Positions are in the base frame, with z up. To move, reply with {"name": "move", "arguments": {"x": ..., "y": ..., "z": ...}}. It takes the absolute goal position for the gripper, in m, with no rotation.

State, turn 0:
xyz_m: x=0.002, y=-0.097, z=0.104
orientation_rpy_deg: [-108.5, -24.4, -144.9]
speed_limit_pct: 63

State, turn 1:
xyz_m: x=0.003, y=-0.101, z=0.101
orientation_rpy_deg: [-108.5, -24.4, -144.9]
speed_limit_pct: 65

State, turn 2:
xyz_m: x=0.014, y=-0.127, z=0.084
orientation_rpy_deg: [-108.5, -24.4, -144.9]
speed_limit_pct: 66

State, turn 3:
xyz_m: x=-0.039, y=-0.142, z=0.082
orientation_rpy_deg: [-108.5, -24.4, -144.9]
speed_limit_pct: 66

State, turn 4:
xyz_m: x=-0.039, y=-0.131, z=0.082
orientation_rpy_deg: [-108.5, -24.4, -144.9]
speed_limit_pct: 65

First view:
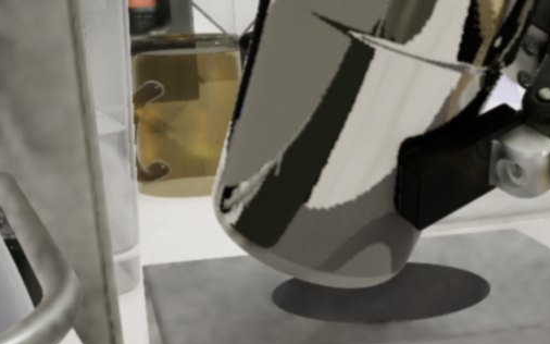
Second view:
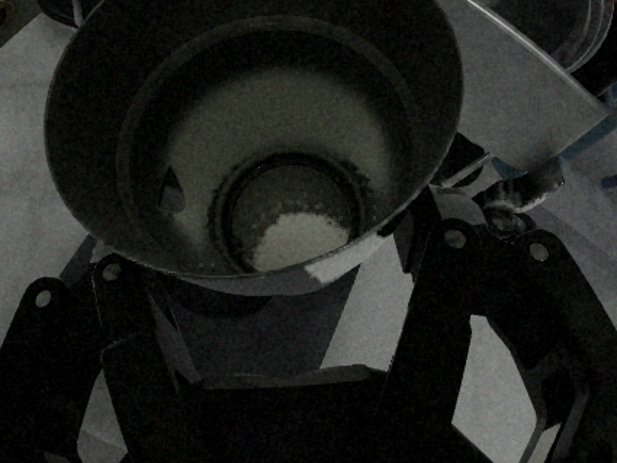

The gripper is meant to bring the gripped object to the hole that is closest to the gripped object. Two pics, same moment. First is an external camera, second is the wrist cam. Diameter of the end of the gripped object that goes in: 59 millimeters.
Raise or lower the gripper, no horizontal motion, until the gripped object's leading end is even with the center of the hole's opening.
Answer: {"name": "move", "arguments": {"x": -0.039, "y": -0.131, "z": 0.070}}

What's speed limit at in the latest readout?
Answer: 65%

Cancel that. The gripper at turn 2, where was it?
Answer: x=0.014, y=-0.127, z=0.084
